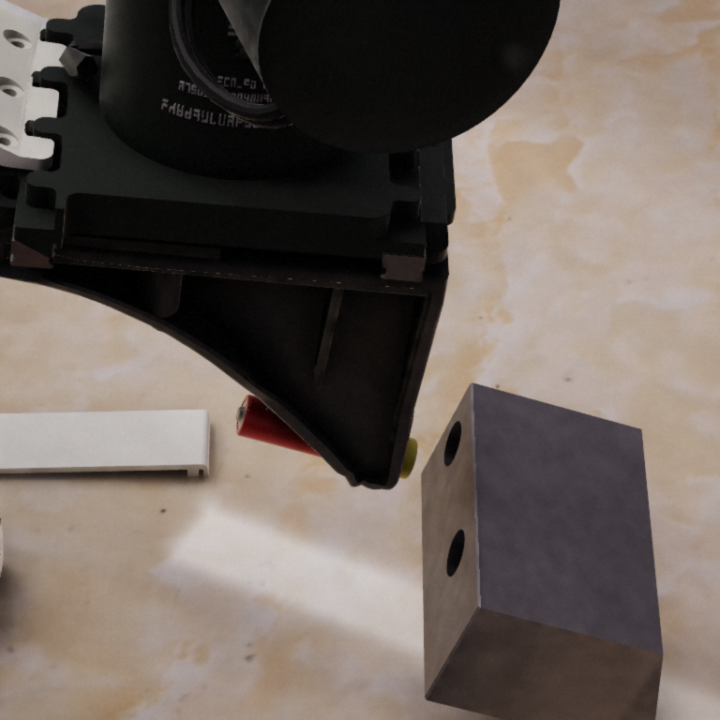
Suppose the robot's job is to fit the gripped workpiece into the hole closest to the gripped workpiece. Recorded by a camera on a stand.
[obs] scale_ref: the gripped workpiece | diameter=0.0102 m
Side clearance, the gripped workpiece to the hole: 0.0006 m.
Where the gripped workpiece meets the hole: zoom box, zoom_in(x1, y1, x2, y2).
zoom_in(370, 380, 520, 530)
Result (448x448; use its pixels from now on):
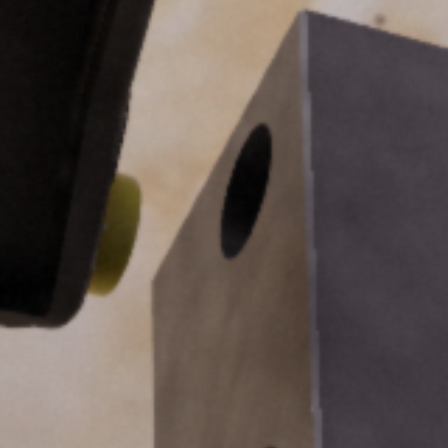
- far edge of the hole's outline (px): (227,186)
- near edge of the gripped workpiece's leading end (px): (140,243)
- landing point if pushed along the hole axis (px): (236,268)
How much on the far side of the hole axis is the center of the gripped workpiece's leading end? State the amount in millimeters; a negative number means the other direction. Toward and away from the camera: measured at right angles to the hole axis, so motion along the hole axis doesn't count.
-3
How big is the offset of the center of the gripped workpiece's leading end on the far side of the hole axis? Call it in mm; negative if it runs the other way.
-3
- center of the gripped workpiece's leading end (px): (124,239)
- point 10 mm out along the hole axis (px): (131,160)
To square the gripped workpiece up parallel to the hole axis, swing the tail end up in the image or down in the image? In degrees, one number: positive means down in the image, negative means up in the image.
0
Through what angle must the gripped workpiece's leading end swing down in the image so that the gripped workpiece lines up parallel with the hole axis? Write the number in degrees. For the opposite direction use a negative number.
0
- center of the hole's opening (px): (245,191)
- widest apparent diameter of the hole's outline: 141 px
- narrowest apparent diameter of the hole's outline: 38 px
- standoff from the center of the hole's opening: 10 mm
